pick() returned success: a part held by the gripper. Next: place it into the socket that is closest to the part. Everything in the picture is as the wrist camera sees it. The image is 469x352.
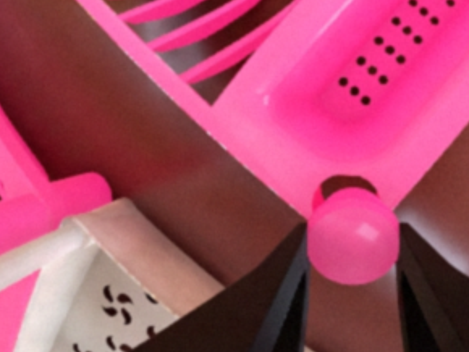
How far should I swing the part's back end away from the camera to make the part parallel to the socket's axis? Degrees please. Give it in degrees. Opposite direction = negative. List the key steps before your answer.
If it were straight, the part would be seen about 17° from end-on
It's seen about 28° from end-on
Its back end leans 28 - 17 = 11° away from the camera, so its leading end points toward the camera
Answer: -11
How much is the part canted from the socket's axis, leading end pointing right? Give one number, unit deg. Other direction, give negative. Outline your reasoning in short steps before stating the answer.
Leading end at x=353, y=217
20 mm back along its center line: x=353, y=248
If it were straight, that would be at x=352, y=236
The difference has a component of 2.1 px right
At about 3.46 px/mm, that's 2.1 / 3.46 = 0.6 mm
Its back end leans asin(0.6 / 20) = 2° that way, so its leading end points left
Answer: -2
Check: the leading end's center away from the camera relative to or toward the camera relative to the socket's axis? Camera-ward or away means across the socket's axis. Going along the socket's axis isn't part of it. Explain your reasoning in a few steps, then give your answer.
Leading end at x=353, y=217, socket at x=346, y=206
Gap along the axis ≈ 3.3 mm
Pushed straight in, it lands at x=353, y=214
Its miss has a component of 7.3 px away from the camera
Scale that way ≈ 2.76 px/mm
Offset = 7.3 / 2.76 = 2.6 mm
Answer: Away
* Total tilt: 11°
